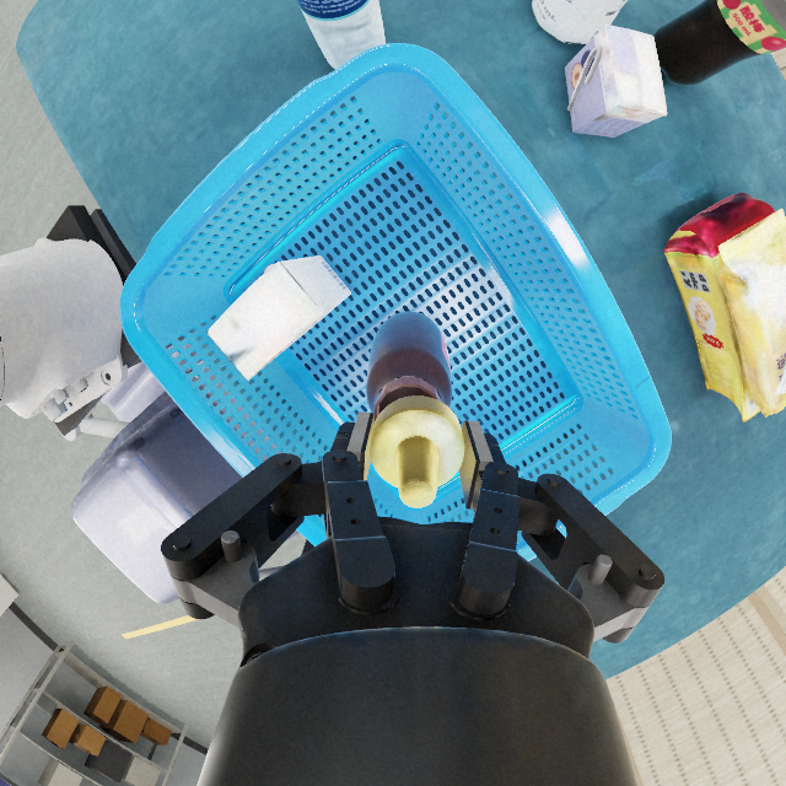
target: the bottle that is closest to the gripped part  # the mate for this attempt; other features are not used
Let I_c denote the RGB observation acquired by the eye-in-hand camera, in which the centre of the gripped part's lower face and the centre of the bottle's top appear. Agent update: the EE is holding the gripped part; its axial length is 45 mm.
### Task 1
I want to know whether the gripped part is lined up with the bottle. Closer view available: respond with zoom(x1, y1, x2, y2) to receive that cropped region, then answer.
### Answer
zoom(320, 330, 520, 530)
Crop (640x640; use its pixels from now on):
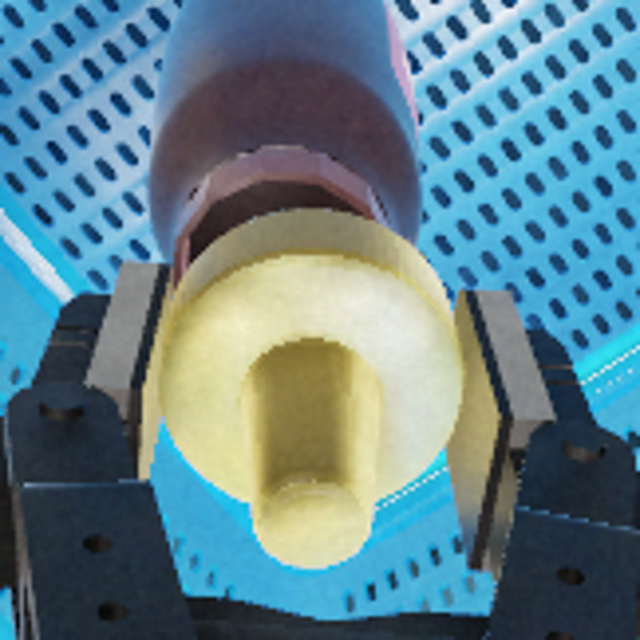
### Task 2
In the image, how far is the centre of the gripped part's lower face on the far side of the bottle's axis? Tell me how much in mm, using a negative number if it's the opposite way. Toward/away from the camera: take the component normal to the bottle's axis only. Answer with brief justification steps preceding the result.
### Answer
Leading end at (310, 340), bottle at (282, 275)
Gap along the axis ≈ 19.0 mm
Pushed straight on, it lands at (309, 283)
Its miss has a component of 8.4 px farther from the camera
Scale that way ≈ 5.93 px/mm
Offset = 8.4 / 5.93 = 1.4 mm
=> 1.4
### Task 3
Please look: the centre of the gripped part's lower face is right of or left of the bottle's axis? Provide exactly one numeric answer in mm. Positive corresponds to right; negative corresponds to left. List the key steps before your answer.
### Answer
Leading end at (310, 340), bottle at (282, 275)
Gap along the axis ≈ 19.0 mm
Pushed straight on, it lands at (309, 283)
Its miss has a component of 26.9 px right
Scale that way ≈ 6.56 px/mm
Offset = 26.9 / 6.56 = 4.1 mm
=> 4.1
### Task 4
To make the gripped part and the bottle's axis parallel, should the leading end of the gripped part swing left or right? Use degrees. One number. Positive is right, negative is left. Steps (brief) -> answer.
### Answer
Leading end at (310, 340)
30 mm back along its center line: (311, 455)
If it were straight, that would be at (311, 454)
The difference has a component of 0.3 px right
At about 8.41 px/mm, that's 0.3 / 8.41 = 0.0 mm
Its back end leans asin(0.0 / 30) = 0° that way
=> 0
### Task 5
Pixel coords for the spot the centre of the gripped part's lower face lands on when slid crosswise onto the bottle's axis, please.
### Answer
(280, 331)
